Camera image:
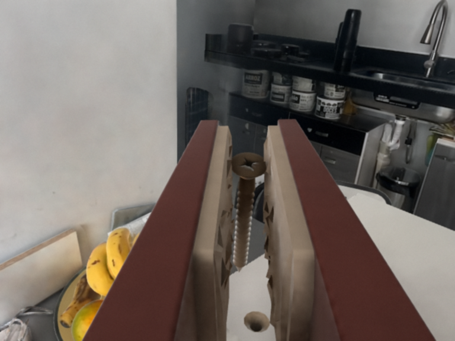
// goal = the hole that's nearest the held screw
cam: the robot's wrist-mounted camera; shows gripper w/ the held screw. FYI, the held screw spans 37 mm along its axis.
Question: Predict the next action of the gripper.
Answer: Swing the held screw's upper end 16 degrees away from the viewer, pivoting on its bottom. Shift the held screw 6.3 mm to the right and 4.9 mm away from the viewer. Then slide it straight in.

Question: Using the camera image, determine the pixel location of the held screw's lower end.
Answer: (239, 272)

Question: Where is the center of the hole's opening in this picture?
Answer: (256, 321)

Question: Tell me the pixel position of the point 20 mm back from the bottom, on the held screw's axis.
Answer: (243, 220)

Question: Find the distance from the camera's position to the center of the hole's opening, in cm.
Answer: 11.3 cm

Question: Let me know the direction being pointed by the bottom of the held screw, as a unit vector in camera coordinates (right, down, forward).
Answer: [-0.03, 0.76, 0.65]

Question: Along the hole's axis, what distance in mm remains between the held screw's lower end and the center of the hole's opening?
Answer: 21.6 mm

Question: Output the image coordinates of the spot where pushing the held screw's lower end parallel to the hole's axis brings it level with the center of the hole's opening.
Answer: (233, 331)
